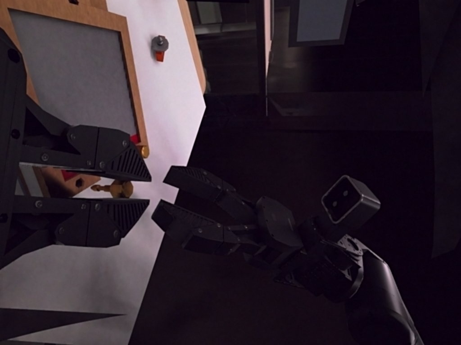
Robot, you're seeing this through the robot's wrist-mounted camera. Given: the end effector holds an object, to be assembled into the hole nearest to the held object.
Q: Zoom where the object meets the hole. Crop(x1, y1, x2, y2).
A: crop(50, 130, 150, 230)
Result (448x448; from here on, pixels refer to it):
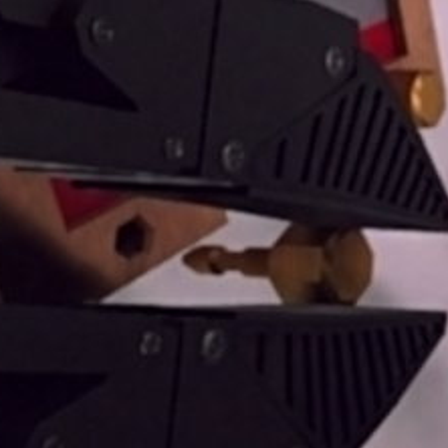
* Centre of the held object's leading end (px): (185, 259)
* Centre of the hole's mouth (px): (134, 240)
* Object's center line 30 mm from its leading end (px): (322, 265)
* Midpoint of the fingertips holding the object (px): (378, 268)
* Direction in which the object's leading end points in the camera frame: [-0.98, -0.03, 0.21]
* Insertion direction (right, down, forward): [-0.98, -0.05, 0.20]
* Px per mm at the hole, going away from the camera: 4.2
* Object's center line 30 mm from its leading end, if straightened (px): (323, 268)
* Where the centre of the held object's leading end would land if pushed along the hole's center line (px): (156, 257)
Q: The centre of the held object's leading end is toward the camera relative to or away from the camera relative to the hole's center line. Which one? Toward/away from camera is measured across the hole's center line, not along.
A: Away
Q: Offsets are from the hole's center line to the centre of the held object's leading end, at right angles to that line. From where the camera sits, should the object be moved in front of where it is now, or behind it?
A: in front
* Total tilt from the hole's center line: 1.3°
